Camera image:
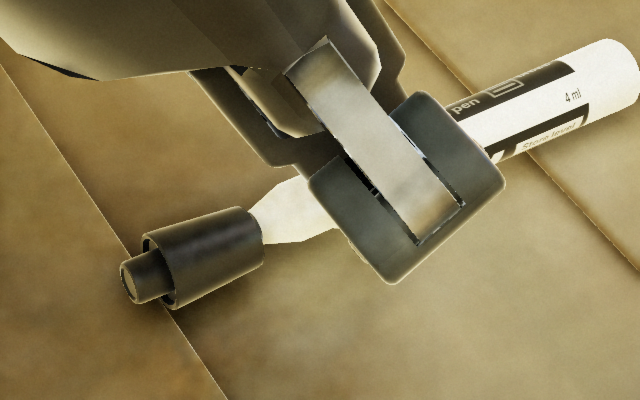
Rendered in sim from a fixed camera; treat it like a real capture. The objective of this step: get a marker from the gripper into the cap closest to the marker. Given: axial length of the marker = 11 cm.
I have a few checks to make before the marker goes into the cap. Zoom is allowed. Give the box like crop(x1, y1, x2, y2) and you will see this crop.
crop(200, 180, 330, 310)
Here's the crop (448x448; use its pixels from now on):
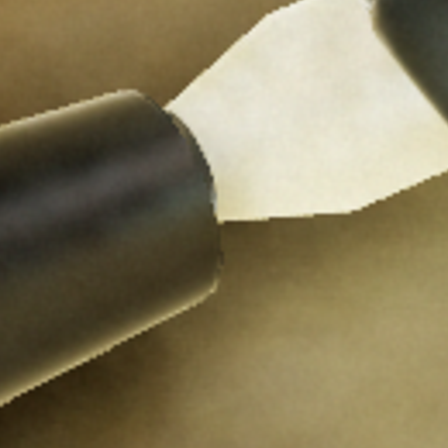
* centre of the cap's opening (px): x=163, y=194
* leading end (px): x=185, y=166
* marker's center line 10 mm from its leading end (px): x=312, y=111
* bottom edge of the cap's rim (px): x=203, y=295
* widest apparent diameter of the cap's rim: 215 px
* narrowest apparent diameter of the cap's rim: 76 px
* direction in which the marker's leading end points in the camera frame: [-0.84, 0.36, -0.41]
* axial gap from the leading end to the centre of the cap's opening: 1.7 mm
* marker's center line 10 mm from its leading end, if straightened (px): x=314, y=114
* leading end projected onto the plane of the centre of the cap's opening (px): x=163, y=175

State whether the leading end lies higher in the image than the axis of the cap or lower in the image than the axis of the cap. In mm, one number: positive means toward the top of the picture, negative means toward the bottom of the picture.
1.2

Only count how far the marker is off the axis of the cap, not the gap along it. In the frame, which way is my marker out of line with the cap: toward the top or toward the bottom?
top

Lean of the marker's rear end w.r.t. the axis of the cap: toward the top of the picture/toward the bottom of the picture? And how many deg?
1° up

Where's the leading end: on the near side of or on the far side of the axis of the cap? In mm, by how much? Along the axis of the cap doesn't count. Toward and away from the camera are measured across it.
1.5 mm to the near side

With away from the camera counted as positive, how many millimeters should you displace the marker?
1.5 mm
